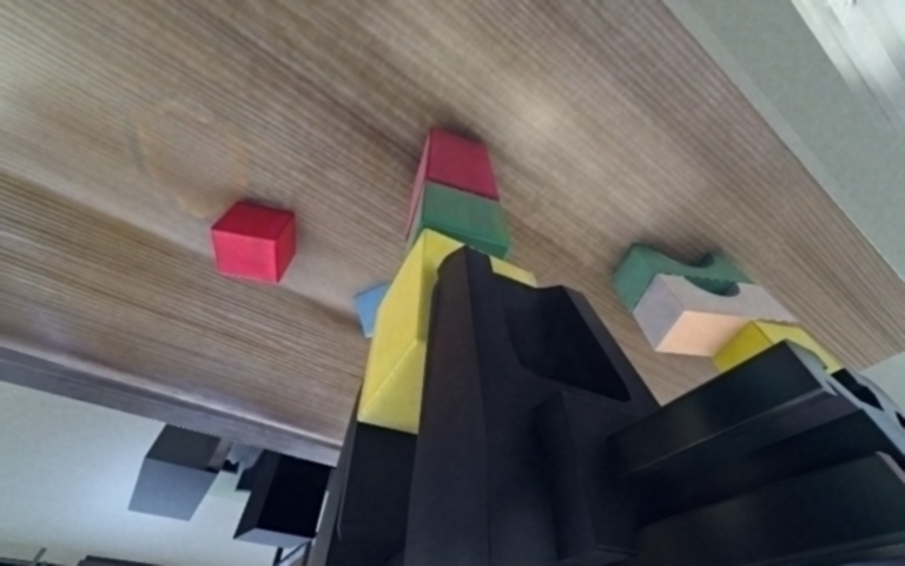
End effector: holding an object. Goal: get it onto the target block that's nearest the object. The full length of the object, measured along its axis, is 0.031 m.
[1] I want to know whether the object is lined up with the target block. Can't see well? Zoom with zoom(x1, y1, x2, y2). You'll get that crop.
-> zoom(300, 50, 660, 410)
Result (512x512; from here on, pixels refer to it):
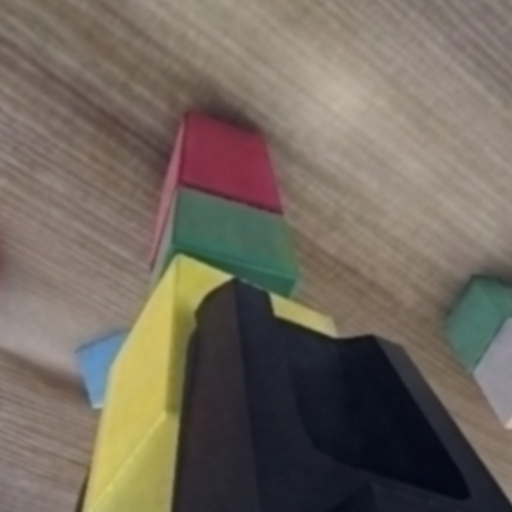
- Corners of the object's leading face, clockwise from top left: [177, 250], [333, 317], [246, 412], [109, 367]
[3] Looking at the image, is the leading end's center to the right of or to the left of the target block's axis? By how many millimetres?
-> 0 mm
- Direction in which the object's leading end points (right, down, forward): [-0.01, -0.68, 0.73]
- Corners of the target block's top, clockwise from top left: [170, 241], [304, 277], [256, 373], [139, 347]
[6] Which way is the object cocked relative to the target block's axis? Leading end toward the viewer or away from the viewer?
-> Toward
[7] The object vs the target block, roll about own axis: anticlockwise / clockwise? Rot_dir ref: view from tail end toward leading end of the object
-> Clockwise
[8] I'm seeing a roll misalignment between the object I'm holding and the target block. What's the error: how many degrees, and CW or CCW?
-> 11° CW
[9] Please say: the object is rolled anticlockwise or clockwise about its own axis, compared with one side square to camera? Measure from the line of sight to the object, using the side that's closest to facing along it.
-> Clockwise
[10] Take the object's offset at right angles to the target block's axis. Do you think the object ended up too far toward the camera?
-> Yes
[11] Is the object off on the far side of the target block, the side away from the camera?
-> No
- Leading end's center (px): [216, 343]
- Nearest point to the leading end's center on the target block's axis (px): [219, 390]
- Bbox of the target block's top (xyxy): [139, 241, 304, 373]
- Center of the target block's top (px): [217, 314]
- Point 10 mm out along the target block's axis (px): [218, 343]
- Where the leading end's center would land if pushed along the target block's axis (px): [215, 270]
